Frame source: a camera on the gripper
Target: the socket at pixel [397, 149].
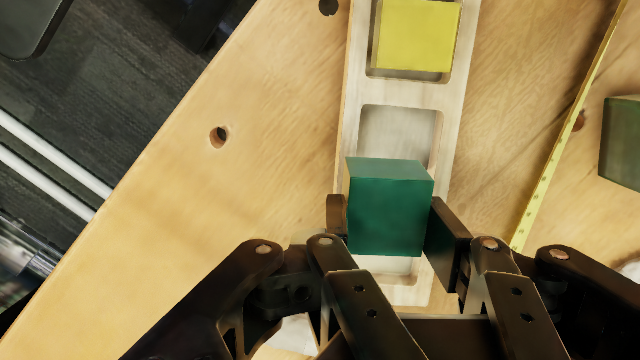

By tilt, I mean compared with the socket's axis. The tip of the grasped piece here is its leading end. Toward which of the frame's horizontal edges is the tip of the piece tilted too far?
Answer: Toward the top edge
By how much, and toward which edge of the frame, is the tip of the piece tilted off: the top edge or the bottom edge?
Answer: 6° toward the top edge
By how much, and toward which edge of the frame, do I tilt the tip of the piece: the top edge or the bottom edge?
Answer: 6° toward the bottom edge
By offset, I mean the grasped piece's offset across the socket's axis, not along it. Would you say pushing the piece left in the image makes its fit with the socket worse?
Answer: Yes
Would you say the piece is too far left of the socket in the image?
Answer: Yes
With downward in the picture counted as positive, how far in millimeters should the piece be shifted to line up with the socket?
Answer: -17 mm
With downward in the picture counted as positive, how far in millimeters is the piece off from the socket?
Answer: +17 mm
